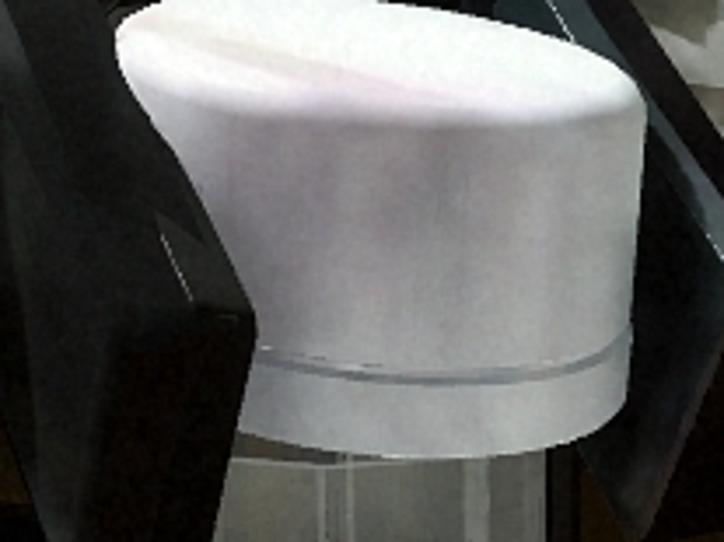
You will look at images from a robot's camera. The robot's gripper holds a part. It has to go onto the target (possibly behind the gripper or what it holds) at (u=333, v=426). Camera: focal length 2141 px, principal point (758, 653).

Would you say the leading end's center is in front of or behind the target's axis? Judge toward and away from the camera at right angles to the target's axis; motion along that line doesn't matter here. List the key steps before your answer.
Leading end at (369, 364), target at (333, 426)
Gap along the axis ≈ 4.5 mm
Pushed straight on, it lands at (371, 434)
Its miss has a component of 8.2 px toward the viewer
Scale that way ≈ 2.95 px/mm
Offset = 8.2 / 2.95 = 2.8 mm
Answer: in front
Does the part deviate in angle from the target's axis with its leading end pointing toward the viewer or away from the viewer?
away
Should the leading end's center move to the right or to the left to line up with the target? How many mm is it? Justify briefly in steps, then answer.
Leading end at (369, 364), target at (333, 426)
Gap along the axis ≈ 4.5 mm
Pushed straight on, it lands at (371, 434)
Its miss has a component of 37.6 px to the right
Scale that way ≈ 16.08 px/mm
Offset = 37.6 / 16.08 = 2.3 mm
Answer: left, 2.3 mm
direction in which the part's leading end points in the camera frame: [-0.15, 0.89, 0.44]
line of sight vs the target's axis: 79°
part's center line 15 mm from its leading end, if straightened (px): (365, 115)
